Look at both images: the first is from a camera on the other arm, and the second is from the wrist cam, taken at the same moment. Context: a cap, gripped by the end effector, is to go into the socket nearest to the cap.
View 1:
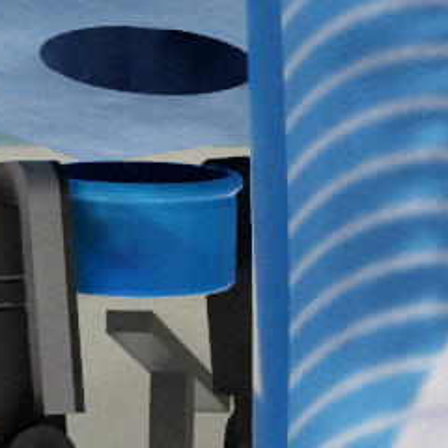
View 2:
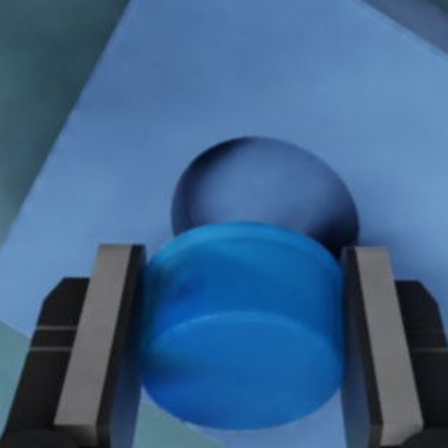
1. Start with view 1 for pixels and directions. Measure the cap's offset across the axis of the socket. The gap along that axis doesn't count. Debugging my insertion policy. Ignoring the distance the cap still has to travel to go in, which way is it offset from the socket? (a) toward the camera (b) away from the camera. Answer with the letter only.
b
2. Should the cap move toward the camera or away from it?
toward
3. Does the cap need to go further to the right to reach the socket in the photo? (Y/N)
Y
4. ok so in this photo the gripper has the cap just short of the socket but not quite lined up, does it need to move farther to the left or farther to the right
farther to the right
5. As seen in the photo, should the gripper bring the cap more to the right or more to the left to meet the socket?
It should bring it more to the right.
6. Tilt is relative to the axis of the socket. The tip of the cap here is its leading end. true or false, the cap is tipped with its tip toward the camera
true
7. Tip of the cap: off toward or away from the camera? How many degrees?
Toward, 20°
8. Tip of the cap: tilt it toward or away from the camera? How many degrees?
Away, 20°
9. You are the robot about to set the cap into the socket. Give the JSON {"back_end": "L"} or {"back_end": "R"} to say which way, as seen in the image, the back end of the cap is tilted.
{"back_end": "R"}
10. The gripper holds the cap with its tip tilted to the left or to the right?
The tip is tilted to the left.
